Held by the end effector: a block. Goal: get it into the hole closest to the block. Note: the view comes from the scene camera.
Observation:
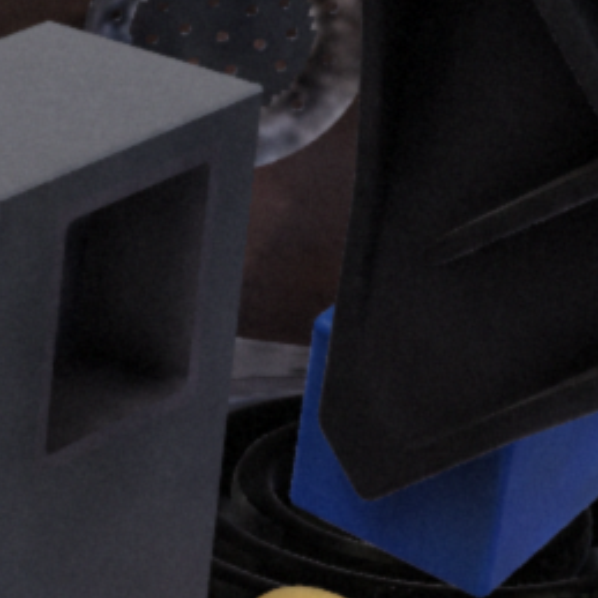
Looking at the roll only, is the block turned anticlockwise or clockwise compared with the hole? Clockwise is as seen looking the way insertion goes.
anticlockwise
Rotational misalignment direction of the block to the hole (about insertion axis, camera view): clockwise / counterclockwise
counterclockwise
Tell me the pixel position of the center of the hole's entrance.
[128, 307]
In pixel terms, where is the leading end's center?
[364, 357]
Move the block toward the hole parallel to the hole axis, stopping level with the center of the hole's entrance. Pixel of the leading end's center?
[131, 280]
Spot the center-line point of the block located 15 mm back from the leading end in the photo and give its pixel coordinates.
[465, 407]
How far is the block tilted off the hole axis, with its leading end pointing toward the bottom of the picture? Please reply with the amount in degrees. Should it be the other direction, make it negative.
-7
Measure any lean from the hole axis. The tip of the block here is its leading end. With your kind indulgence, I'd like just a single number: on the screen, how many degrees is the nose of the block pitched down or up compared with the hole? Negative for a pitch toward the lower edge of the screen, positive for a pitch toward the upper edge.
+7°
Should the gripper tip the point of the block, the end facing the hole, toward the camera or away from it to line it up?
Away from it
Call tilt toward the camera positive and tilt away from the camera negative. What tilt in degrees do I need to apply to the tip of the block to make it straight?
-4°
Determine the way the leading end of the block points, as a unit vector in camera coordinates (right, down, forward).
[-0.81, -0.41, 0.42]
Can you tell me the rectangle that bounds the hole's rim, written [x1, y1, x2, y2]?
[44, 159, 211, 457]
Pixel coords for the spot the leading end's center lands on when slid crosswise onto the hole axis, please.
[361, 384]
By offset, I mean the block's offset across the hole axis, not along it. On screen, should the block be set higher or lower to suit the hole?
lower
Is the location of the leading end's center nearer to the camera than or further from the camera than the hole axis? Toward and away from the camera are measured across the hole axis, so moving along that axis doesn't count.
nearer
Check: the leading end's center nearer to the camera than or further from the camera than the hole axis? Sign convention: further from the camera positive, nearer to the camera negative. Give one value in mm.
-2
